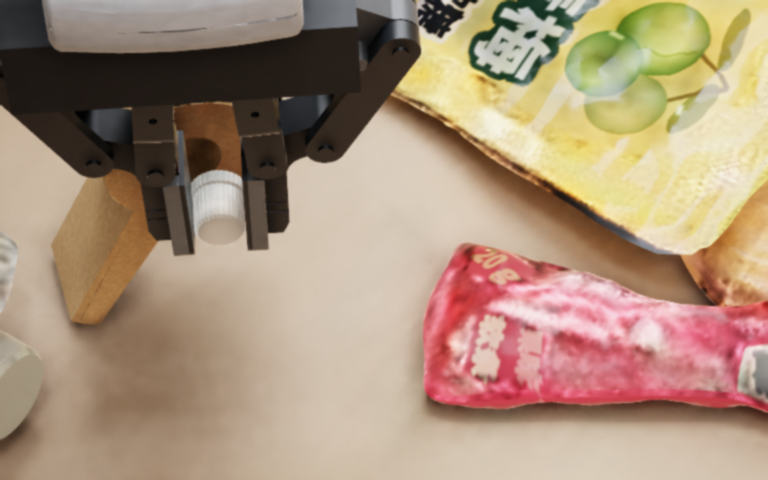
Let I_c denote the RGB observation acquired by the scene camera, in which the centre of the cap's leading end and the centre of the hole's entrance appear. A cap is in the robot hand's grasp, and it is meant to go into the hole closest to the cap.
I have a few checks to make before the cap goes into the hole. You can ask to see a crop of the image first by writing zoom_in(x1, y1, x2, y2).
zoom_in(100, 70, 320, 290)
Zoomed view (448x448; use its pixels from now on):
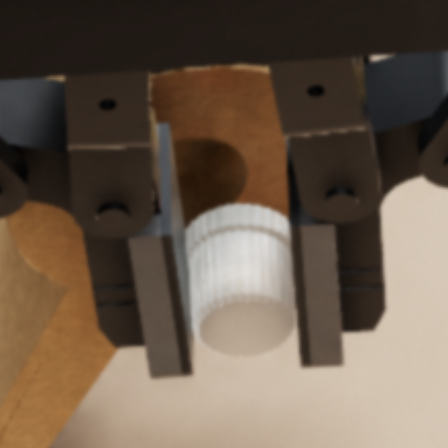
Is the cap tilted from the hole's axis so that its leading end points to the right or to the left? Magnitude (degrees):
Right, 12°
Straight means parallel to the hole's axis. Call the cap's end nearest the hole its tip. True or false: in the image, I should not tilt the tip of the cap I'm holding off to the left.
False
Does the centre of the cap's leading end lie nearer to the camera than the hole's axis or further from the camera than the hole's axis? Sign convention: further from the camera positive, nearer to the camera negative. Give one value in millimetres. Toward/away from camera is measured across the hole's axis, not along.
+5.5
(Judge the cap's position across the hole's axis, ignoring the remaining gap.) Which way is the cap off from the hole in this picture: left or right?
right
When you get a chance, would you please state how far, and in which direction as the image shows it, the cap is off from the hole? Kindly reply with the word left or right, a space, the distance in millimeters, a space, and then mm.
right 6.6 mm
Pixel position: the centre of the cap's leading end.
[239, 237]
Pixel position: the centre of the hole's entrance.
[179, 185]
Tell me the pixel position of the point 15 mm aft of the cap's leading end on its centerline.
[242, 313]
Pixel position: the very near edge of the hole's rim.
[165, 142]
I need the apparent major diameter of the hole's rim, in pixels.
141 px
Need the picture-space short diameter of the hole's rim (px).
89 px
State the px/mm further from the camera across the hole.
4.0
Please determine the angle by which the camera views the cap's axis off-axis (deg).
52°
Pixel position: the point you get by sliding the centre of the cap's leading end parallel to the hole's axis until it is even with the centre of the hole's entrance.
[226, 194]
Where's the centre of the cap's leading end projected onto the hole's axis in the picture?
[192, 228]
